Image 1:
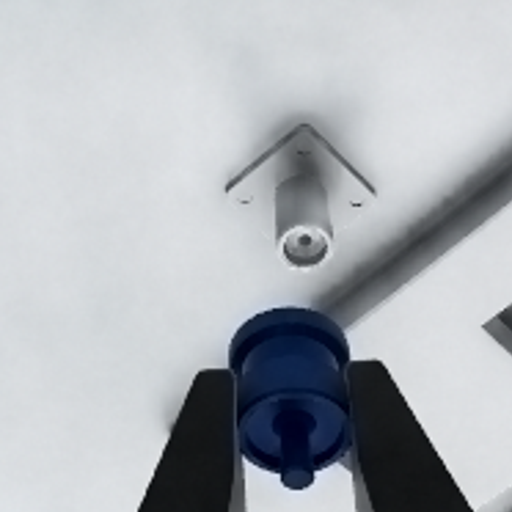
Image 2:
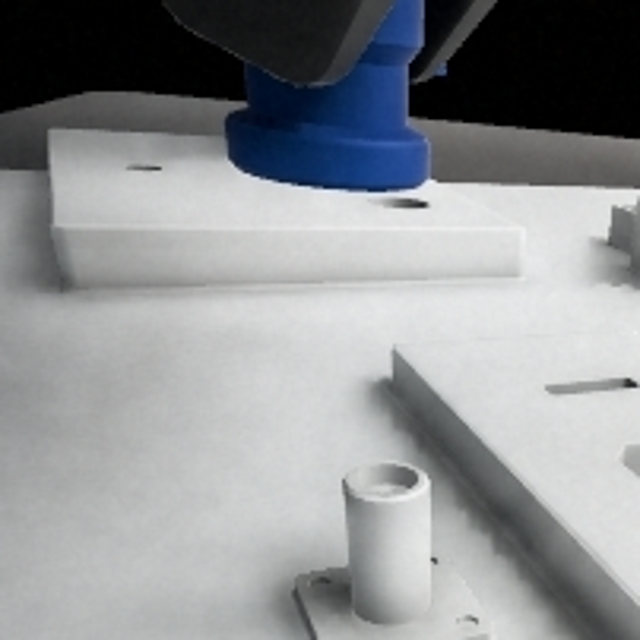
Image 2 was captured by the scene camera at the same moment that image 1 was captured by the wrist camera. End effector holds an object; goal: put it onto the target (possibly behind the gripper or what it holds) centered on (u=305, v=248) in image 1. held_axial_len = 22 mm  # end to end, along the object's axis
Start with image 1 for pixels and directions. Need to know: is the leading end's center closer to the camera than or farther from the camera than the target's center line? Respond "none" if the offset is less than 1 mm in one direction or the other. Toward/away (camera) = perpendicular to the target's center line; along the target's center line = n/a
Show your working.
Image 1: leading end at [289, 352], target at [305, 248]
Image 2: leading end at [332, 173], target at [386, 478]
Let g be the gap along the axis, d the offset away from image 1's camera, and s the offset to the right in image 1
s ≈ -3.2 mm
In image 1 it looks 12.5 mm out along the axis: 0.52 g + 0.85 d + 0.02 s = 12.5
In image 2 it looks 23.4 mm out along the axis: 0.89 g - 0.18 d + 0.42 s = 23.4
Solving: g = 27.4 mm, d = -2.0 mm
Final answer: closer

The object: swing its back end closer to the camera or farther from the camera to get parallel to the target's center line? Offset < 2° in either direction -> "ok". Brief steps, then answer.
If it were straight, the object would be seen about 37° from end-on
It's seen about 38° from end-on
Its back end leans 38 - 37 = 1° farther from the camera, so its leading end points closer to the camera
Final answer: ok
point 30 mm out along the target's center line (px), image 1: [317, 375]
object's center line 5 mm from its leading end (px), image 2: [328, 99]
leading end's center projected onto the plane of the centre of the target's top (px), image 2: [353, 489]
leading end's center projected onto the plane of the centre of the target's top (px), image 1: [282, 237]

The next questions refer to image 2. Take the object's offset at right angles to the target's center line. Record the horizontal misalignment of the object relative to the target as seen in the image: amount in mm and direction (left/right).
3.1 mm left

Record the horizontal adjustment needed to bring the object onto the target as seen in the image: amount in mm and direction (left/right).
3.1 mm right

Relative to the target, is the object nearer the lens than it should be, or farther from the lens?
Nearer

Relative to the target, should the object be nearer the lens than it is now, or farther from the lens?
Farther
